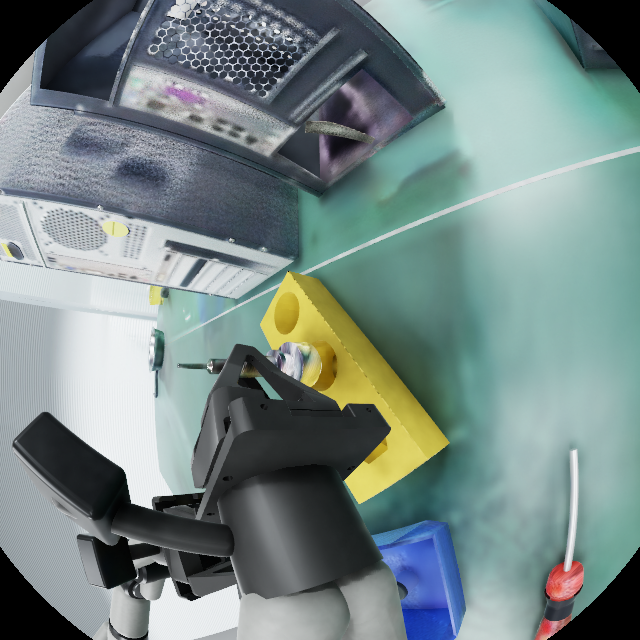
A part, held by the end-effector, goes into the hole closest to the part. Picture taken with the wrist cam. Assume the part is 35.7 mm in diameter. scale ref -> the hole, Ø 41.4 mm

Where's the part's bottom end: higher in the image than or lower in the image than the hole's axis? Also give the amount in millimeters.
0.8 mm higher
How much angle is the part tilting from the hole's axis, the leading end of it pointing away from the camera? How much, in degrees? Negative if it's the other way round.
1.3
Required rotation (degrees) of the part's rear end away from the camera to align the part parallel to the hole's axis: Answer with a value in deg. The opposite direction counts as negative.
1.3
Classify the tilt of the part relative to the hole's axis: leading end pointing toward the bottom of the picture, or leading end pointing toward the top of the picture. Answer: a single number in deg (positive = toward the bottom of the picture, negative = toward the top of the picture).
-1.5
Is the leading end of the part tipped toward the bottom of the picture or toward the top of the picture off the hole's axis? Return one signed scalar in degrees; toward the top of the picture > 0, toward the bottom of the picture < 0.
1.5
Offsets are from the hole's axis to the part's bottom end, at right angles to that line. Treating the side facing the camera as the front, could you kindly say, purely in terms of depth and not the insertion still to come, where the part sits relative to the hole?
Behind it
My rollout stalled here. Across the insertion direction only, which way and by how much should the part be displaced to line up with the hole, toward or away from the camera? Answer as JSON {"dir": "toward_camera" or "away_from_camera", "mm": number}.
{"dir": "toward_camera", "mm": 3.9}
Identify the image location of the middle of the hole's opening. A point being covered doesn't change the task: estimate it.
(318, 365)
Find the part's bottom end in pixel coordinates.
(310, 364)
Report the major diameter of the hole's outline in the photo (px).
52
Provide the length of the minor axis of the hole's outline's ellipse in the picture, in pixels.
35
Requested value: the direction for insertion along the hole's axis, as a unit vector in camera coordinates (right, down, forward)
[0.74, 0.11, 0.67]
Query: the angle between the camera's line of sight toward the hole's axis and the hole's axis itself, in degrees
47.7
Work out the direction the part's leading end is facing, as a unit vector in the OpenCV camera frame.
[0.72, 0.09, 0.69]
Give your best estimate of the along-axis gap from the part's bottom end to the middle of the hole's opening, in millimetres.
5.0
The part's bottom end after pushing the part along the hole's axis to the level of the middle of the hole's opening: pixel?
(315, 364)
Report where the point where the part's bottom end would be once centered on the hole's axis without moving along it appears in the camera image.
(314, 365)
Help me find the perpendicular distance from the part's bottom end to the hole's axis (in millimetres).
4.0
